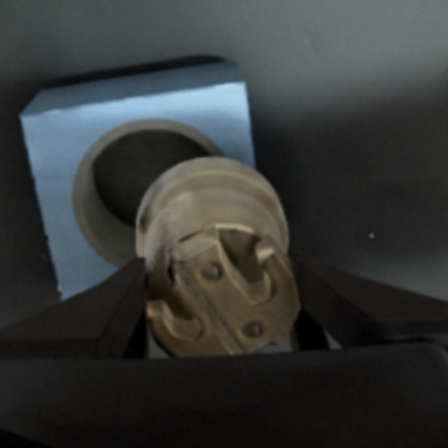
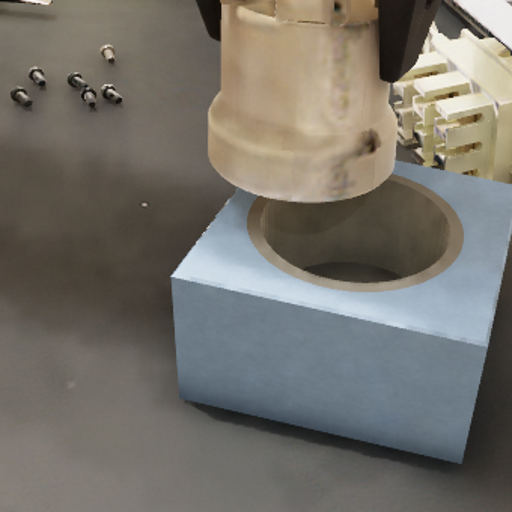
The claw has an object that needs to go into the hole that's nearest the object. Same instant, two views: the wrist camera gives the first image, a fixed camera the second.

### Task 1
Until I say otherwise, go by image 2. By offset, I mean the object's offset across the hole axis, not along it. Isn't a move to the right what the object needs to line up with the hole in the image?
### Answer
Yes
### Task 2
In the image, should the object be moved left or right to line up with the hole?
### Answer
Right
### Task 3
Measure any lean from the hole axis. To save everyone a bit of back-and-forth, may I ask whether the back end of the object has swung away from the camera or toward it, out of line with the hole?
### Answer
Away
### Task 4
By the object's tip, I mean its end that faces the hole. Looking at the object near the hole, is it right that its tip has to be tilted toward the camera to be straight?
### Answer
No
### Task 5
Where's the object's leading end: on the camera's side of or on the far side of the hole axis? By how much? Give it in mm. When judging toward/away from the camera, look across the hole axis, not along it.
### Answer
Far side, 9 mm
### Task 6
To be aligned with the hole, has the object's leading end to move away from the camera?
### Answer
No
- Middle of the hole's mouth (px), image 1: (155, 200)
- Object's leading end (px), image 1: (210, 226)
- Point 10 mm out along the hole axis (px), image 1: (153, 213)
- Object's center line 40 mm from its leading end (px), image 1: (220, 302)
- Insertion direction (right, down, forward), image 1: [0.01, -0.36, 0.93]
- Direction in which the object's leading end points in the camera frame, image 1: [0.00, -0.40, 0.91]
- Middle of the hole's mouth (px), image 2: (357, 223)
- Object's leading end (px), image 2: (303, 158)
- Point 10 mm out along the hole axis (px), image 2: (360, 185)
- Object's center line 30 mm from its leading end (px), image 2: (309, 25)
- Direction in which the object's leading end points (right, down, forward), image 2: [-0.13, 0.82, 0.55]
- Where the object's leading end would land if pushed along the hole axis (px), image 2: (301, 196)
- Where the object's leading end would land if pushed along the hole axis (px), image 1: (208, 212)
